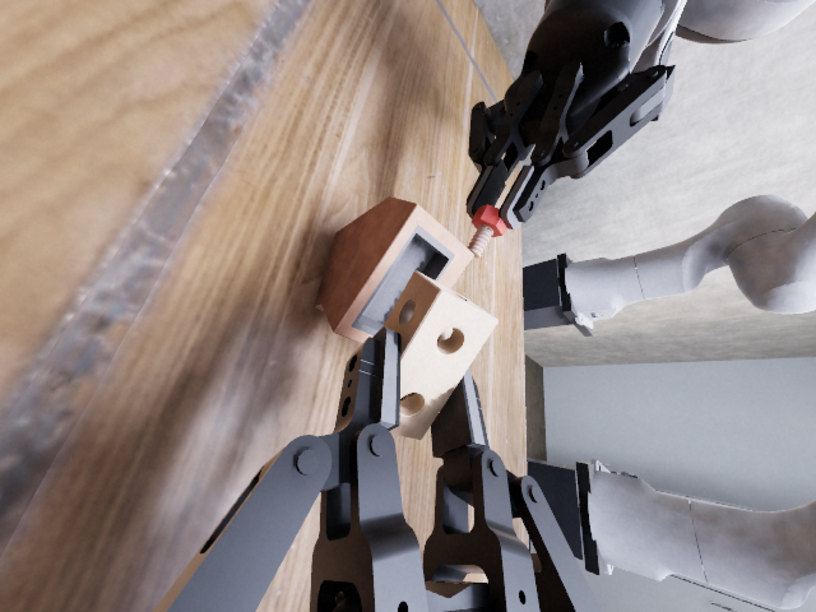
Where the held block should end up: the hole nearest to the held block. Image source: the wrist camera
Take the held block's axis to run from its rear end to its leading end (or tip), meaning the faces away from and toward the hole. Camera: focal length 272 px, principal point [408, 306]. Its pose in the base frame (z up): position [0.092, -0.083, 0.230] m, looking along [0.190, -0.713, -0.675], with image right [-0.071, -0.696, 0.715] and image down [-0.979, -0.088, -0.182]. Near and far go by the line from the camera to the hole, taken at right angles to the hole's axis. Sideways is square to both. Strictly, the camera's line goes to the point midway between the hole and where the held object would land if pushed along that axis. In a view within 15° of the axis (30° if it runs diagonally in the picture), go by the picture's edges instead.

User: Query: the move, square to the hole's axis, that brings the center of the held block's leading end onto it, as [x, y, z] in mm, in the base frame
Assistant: [8.3, -12.8, 10.2]

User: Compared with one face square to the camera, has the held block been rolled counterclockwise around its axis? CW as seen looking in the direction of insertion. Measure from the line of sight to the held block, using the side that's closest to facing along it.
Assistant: yes

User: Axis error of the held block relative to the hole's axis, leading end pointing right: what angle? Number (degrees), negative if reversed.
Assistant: 3

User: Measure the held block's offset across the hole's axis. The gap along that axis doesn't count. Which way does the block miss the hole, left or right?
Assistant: left

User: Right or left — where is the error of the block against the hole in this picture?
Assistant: Left

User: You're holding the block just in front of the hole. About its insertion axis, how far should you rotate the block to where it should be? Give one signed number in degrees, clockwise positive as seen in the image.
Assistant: +5°

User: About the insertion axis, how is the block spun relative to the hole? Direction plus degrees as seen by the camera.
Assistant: CCW 5°

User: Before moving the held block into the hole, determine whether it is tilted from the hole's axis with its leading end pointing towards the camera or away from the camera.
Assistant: away

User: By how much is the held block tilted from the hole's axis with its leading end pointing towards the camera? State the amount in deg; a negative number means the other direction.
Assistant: -10

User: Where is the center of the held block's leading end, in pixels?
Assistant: [408, 338]

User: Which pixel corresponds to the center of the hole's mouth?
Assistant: [404, 289]

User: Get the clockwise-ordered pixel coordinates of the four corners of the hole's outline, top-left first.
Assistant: [416, 232], [449, 259], [395, 338], [357, 321]

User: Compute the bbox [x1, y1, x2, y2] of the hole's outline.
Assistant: [357, 232, 449, 338]

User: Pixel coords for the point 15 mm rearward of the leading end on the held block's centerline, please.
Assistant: [418, 354]

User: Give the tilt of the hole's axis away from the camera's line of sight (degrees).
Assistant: 34

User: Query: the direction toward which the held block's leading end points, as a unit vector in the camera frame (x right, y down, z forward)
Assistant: [-0.29, -0.35, 0.89]

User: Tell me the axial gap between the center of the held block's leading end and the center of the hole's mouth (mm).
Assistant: 40.8

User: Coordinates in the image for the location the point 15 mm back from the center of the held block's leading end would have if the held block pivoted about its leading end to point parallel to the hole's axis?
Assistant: [422, 356]

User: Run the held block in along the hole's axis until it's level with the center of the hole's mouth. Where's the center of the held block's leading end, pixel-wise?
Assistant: [379, 303]
